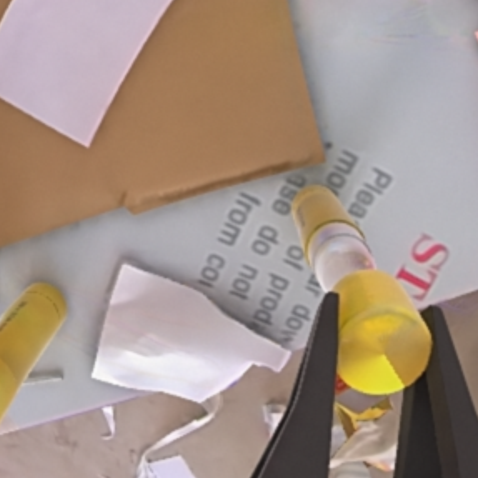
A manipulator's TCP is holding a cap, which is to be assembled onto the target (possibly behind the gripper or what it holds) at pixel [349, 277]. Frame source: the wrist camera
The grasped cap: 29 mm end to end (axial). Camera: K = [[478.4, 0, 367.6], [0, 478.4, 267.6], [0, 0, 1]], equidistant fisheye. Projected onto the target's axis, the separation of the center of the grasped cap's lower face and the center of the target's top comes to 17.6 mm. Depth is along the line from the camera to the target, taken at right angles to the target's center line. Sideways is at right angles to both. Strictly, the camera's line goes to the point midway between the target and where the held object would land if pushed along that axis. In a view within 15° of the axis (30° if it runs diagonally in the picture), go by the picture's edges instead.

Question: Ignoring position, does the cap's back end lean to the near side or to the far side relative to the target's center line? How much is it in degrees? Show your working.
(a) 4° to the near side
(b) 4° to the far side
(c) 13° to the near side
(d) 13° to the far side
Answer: If it were straight, the cap would be seen about 29° from end-on
It's seen about 25° from end-on
Its back end leans 29 - 25 = 4° to the near side, so its leading end points to the far side
Final answer: a

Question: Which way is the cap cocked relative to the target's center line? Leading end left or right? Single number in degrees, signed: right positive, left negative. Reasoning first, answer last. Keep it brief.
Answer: Leading end at (367, 308)
20 mm back along its center line: (378, 338)
If it were straight, that would be at (383, 340)
The difference has a component of 3.7 px left
At about 3.7 px/mm, that's 3.7 / 3.7 = 1.0 mm
Its back end leans asin(1.0 / 20) = 3° that way, so its leading end points right
Final answer: 3

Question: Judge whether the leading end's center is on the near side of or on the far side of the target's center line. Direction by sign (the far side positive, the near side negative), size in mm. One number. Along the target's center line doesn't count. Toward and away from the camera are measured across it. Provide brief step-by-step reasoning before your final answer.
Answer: Leading end at (367, 308), target at (349, 277)
Gap along the axis ≈ 17.6 mm
Pushed straight on, it lands at (355, 286)
Its miss has a component of 10.1 px to the far side
Scale that way ≈ 2.66 px/mm
Offset = 10.1 / 2.66 = 3.8 mm
Final answer: 3.8

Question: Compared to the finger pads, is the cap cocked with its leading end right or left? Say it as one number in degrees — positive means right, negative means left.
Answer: 0
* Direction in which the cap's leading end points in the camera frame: [-0.15, -0.32, 0.94]
